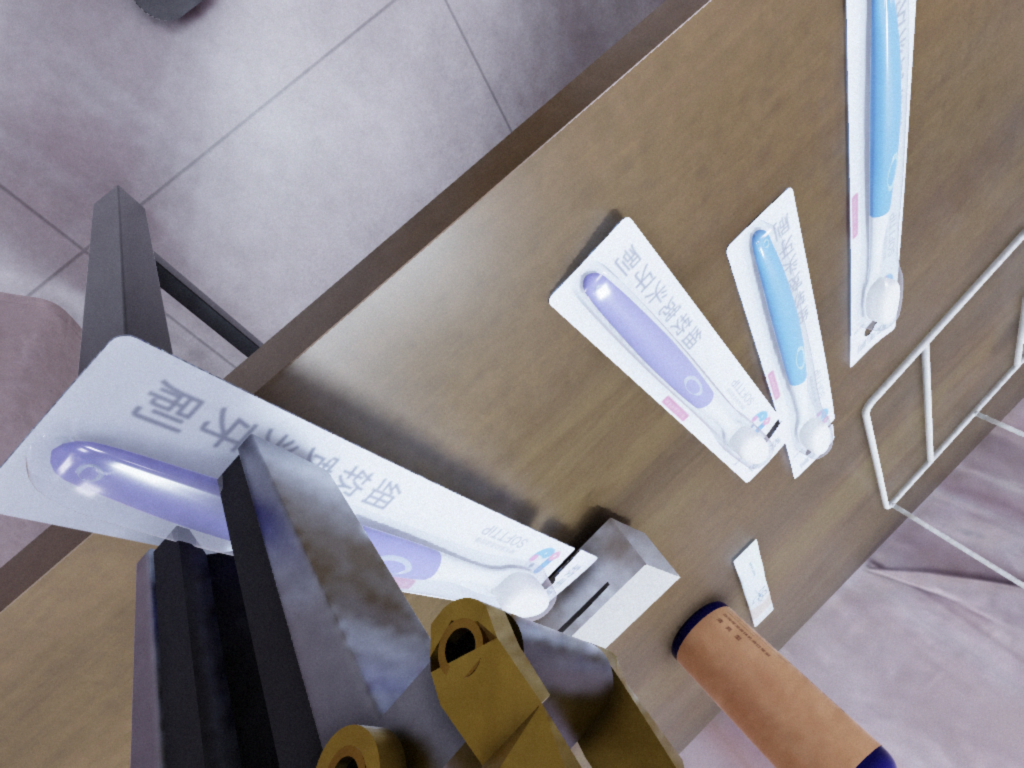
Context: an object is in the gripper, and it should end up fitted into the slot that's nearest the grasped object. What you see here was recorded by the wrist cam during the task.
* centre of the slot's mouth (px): [578, 613]
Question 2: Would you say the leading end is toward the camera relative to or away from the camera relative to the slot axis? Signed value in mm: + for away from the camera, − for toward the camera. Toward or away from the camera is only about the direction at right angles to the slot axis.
+6.7
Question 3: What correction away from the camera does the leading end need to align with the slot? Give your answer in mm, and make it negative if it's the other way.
-6.7
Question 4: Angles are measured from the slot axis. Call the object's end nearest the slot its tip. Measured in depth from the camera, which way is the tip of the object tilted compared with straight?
Away from the camera
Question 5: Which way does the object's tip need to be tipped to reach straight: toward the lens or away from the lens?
Toward the lens, by 9°.
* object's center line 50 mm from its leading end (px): [518, 569]
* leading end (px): [567, 585]
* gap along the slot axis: 3.4 mm
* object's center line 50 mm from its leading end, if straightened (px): [502, 567]
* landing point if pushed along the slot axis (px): [571, 586]
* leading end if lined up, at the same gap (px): [574, 612]
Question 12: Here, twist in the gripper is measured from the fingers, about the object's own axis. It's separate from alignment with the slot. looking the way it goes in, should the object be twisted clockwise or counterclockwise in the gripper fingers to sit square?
counterclockwise
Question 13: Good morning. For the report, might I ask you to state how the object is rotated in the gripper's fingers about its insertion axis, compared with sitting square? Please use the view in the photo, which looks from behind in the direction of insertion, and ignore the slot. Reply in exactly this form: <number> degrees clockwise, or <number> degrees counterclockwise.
8 degrees clockwise
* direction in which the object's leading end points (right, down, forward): [0.48, 0.40, 0.78]
